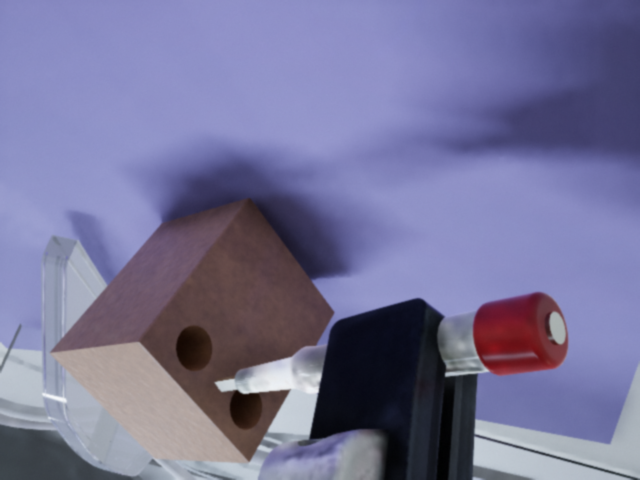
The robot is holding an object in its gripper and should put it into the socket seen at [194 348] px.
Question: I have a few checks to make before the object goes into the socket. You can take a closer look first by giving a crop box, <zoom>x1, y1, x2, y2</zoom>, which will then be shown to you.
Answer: <zoom>110, 240, 350, 480</zoom>
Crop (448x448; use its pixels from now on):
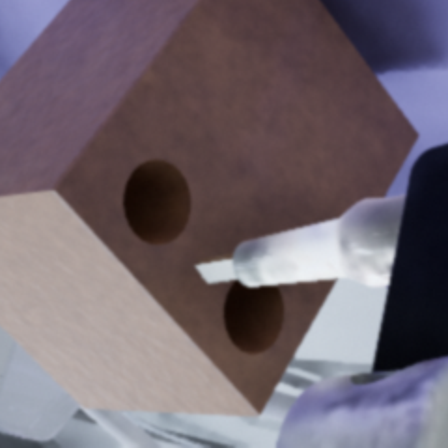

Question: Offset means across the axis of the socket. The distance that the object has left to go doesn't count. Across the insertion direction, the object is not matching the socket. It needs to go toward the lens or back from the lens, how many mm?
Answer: Toward the lens, 2 mm.
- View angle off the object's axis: 39.3°
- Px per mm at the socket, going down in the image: 8.3
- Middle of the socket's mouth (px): (157, 201)

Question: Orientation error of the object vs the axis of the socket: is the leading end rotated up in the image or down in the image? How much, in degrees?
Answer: 4.2° down

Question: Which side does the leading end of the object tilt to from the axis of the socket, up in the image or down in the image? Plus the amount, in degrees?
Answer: 4.2° down
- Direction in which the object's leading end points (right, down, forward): [-0.72, 0.23, 0.65]
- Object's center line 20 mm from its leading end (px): (318, 252)
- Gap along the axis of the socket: 5 mm

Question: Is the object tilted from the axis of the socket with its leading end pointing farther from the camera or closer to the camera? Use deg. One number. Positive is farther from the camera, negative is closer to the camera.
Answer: 1.0
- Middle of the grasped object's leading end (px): (203, 271)

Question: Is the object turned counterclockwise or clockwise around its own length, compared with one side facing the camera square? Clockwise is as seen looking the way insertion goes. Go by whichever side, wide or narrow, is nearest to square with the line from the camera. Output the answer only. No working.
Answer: Counterclockwise
